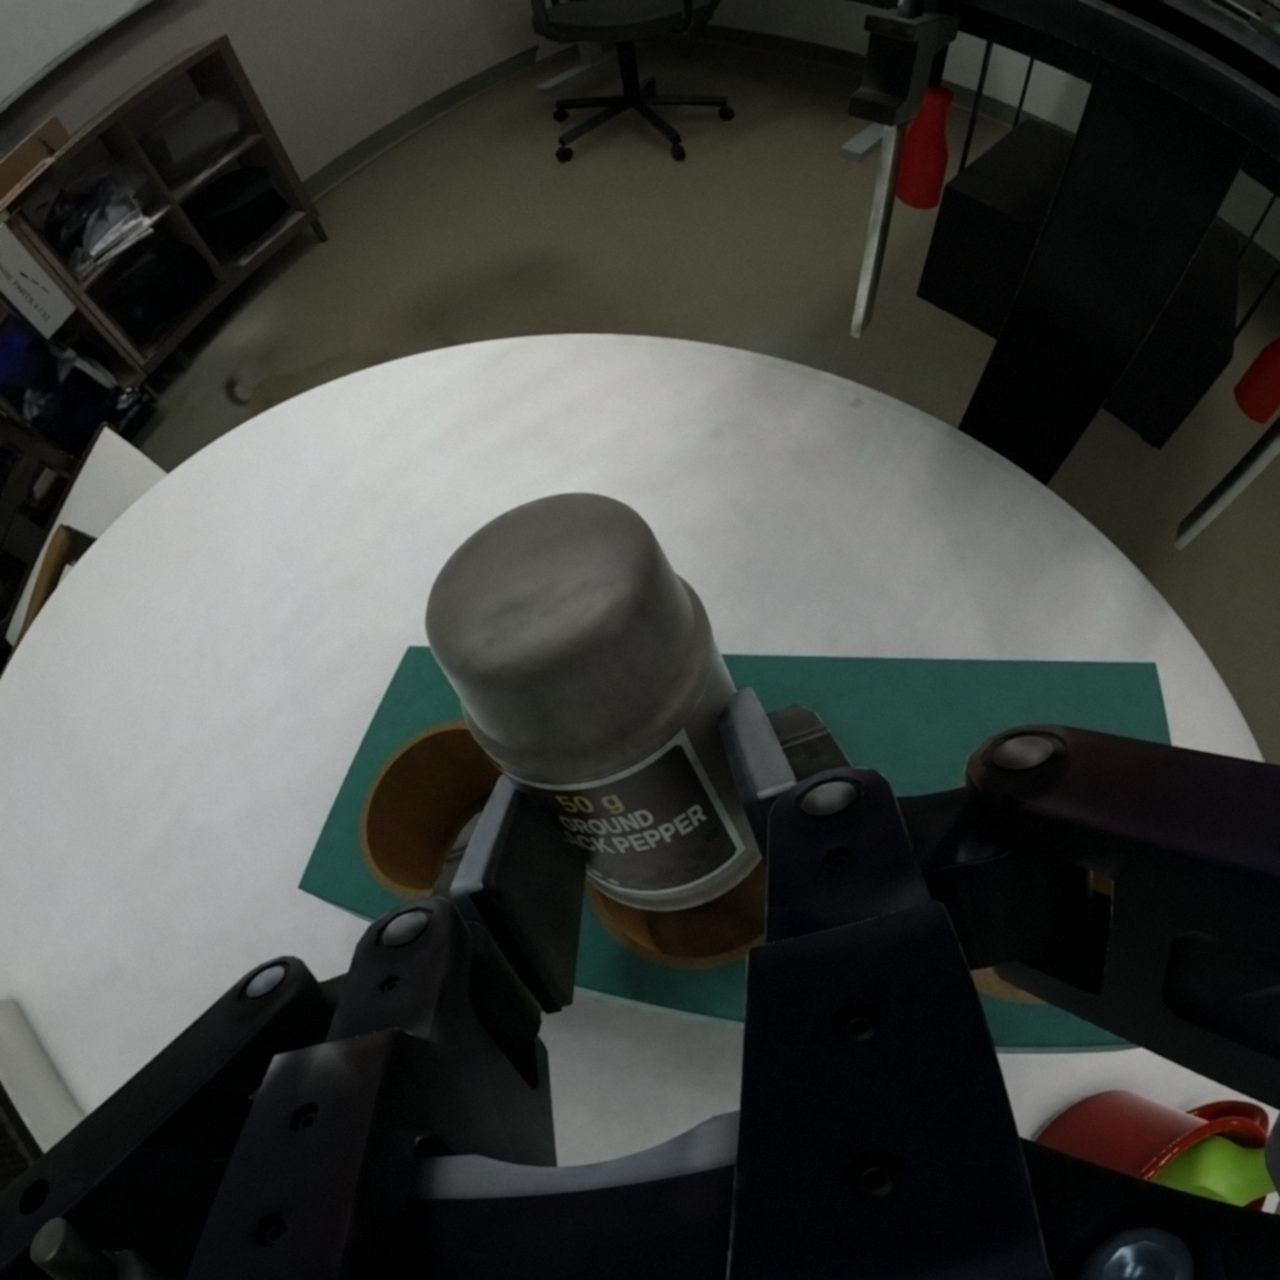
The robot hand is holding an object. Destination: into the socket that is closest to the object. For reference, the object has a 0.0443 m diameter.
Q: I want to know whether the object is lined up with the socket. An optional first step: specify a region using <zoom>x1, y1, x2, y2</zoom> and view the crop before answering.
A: <zoom>250, 480, 980, 1210</zoom>
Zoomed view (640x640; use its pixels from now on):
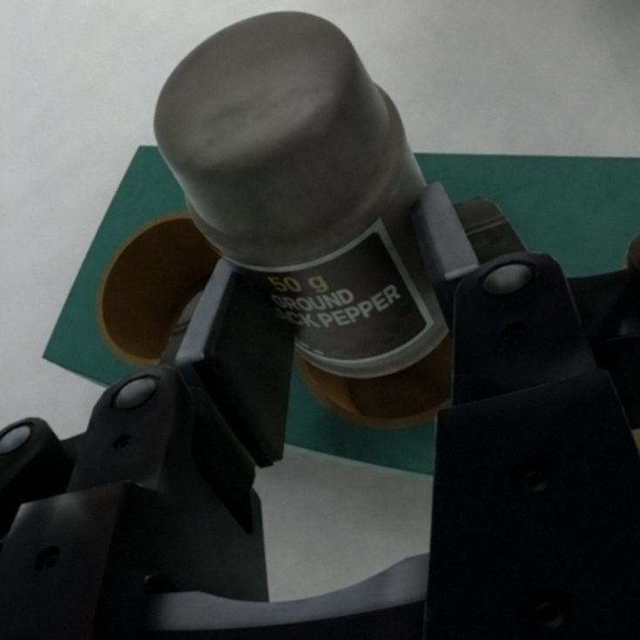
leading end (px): (369, 287)
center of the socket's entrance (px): (392, 324)
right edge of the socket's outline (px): (489, 310)
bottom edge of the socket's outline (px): (396, 418)
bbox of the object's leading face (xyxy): [281, 208, 465, 378]
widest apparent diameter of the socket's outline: 193 px
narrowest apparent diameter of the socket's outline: 173 px
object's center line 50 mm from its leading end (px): (292, 155)
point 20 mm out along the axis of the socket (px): (372, 295)
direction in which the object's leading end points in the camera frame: [0.29, 0.63, 0.72]
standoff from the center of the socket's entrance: 16.5 mm
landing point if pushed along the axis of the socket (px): (386, 312)
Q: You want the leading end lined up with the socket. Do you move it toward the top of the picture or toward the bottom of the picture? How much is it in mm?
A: down, 3.5 mm
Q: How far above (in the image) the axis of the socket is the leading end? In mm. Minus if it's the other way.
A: 3.5
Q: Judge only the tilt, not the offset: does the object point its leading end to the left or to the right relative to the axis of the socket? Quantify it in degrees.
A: left, 1°
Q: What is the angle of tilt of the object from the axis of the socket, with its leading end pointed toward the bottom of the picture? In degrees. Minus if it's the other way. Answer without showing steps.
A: 2
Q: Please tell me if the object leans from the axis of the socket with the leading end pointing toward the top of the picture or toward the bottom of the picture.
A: down
